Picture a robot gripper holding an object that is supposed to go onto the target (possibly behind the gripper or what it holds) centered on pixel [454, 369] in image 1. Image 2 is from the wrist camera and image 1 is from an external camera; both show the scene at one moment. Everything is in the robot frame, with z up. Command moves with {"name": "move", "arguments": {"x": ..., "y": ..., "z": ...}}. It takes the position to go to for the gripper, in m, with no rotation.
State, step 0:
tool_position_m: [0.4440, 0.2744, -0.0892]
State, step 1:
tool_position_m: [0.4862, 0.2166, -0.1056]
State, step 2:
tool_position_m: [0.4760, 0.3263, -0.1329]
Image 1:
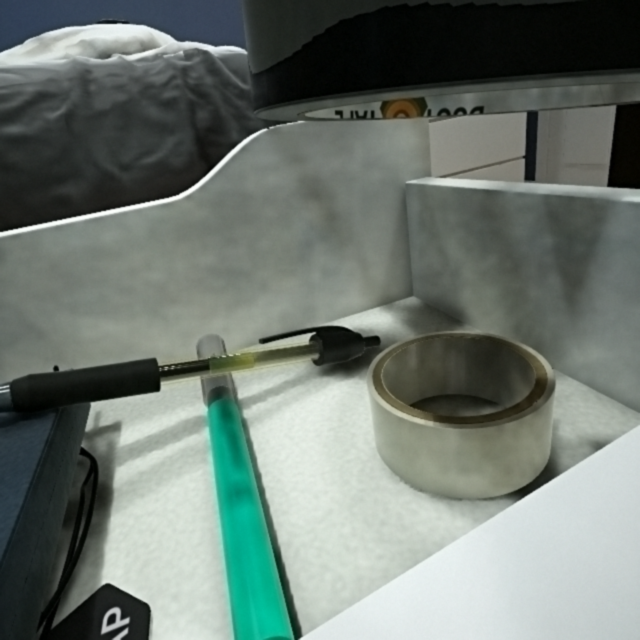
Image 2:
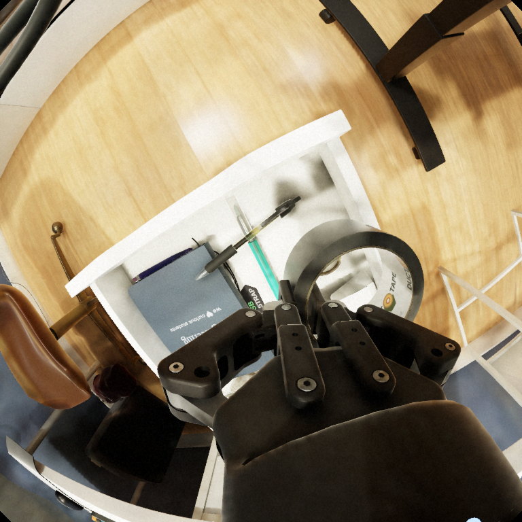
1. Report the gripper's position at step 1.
[0.4862, 0.2166, -0.1056]
